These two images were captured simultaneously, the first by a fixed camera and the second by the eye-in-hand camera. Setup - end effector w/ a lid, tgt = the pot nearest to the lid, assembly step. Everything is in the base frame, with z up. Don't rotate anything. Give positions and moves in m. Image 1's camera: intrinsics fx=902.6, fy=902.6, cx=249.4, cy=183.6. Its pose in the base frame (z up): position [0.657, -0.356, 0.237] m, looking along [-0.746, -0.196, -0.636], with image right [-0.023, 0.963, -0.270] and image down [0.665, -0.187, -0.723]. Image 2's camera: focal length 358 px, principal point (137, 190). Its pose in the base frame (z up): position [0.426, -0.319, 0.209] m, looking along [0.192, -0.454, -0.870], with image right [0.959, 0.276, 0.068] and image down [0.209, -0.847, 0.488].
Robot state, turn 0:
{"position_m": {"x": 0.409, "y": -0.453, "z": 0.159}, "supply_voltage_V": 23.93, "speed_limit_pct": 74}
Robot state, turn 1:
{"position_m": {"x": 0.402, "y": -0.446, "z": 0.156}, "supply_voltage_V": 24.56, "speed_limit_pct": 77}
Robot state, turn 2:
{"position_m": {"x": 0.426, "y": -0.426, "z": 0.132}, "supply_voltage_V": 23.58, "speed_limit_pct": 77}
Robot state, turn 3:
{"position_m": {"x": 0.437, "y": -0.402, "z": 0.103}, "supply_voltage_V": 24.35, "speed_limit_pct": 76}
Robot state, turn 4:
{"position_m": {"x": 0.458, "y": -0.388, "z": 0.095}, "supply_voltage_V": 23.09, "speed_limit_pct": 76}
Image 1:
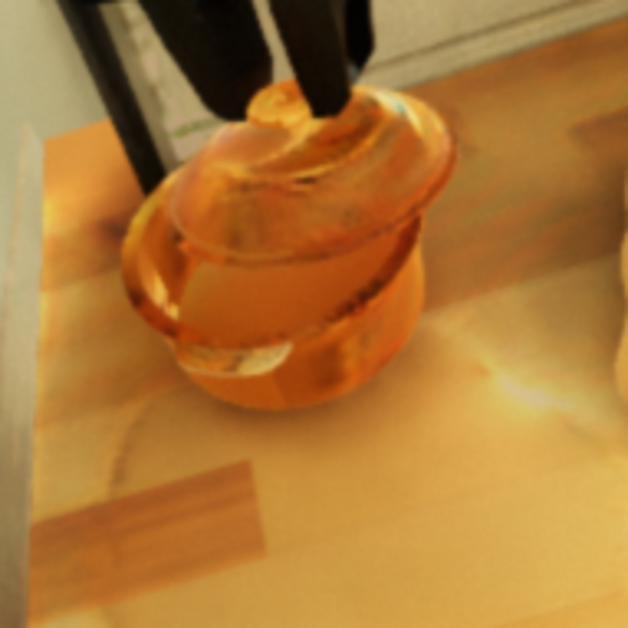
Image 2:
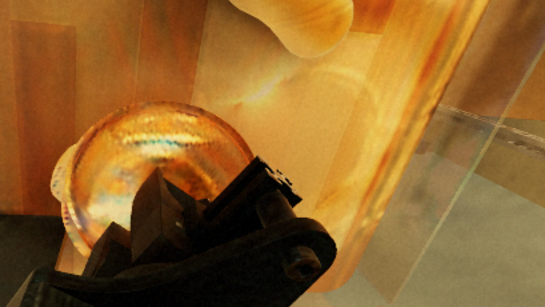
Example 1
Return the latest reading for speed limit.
76%
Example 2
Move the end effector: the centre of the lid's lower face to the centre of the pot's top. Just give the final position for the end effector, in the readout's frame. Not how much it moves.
{"x": 0.462, "y": -0.403, "z": 0.082}
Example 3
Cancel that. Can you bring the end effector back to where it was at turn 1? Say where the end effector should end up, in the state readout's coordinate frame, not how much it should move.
{"x": 0.402, "y": -0.446, "z": 0.156}
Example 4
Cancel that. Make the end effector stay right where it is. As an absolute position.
{"x": 0.458, "y": -0.388, "z": 0.095}
